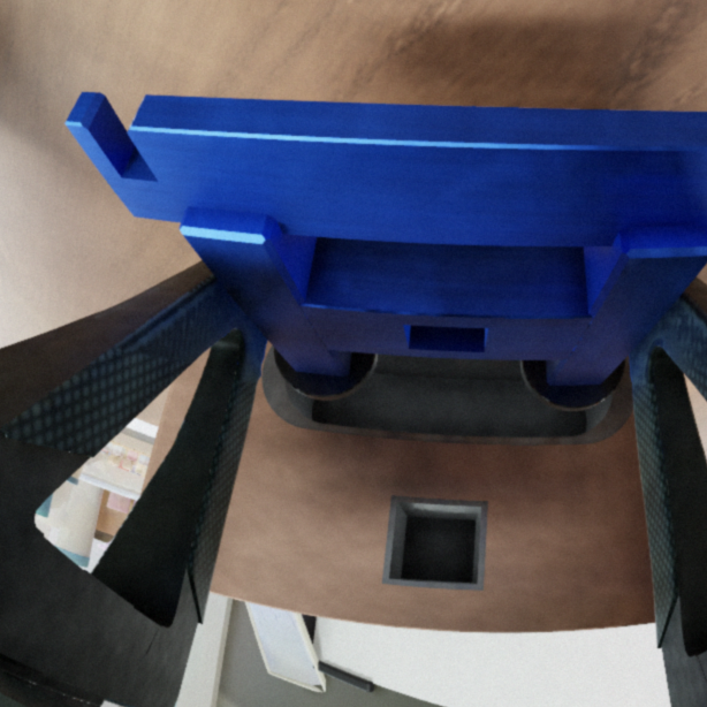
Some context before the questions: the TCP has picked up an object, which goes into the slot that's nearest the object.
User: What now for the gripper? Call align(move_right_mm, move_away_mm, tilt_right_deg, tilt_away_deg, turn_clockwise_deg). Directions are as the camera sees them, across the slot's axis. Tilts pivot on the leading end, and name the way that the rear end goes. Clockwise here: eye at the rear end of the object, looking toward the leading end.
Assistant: align(-0.3, -0.6, 0, 5, 1)
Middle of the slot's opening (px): (447, 384)
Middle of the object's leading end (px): (448, 361)
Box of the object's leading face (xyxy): [278, 307, 620, 412]
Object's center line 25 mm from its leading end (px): (448, 323)
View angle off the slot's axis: 19°
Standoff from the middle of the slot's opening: 14 mm
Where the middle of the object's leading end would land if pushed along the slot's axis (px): (449, 381)
